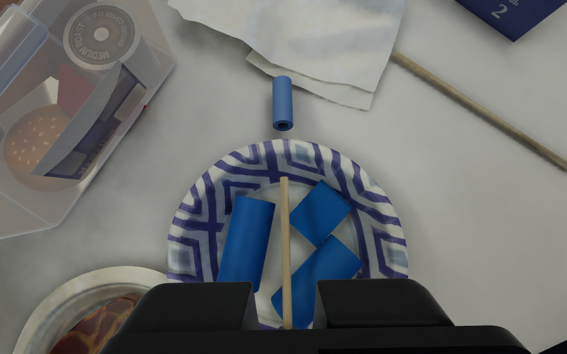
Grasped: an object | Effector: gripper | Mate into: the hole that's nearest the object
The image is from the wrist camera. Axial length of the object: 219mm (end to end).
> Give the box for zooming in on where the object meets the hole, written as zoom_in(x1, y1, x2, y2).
zoom_in(190, 50, 350, 210)
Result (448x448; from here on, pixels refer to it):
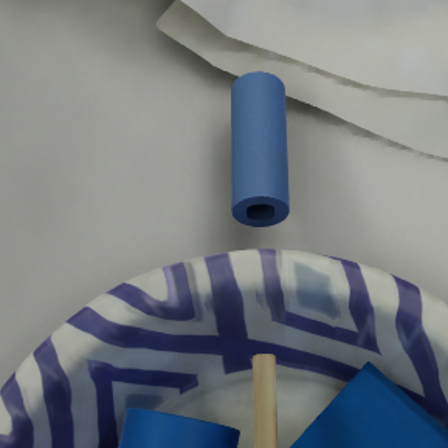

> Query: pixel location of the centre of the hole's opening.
[260, 212]

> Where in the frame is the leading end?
[264, 357]

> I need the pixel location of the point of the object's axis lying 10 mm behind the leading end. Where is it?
[264, 398]

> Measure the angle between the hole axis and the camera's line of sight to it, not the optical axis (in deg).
58

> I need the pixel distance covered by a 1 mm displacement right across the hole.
3.9

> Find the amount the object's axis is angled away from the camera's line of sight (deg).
71

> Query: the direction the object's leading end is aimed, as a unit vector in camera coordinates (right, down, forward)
[-0.02, -0.95, 0.32]

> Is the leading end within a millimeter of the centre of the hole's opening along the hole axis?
No

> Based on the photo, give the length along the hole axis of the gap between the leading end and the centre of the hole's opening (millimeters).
40.9

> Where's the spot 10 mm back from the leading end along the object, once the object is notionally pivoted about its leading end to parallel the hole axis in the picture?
[264, 398]

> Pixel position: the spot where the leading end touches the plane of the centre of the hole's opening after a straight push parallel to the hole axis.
[260, 205]

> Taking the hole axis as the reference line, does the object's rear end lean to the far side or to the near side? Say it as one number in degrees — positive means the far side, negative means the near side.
1

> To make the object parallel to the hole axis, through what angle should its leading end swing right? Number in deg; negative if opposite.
0

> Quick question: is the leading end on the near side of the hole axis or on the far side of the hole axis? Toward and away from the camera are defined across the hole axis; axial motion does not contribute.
Near side
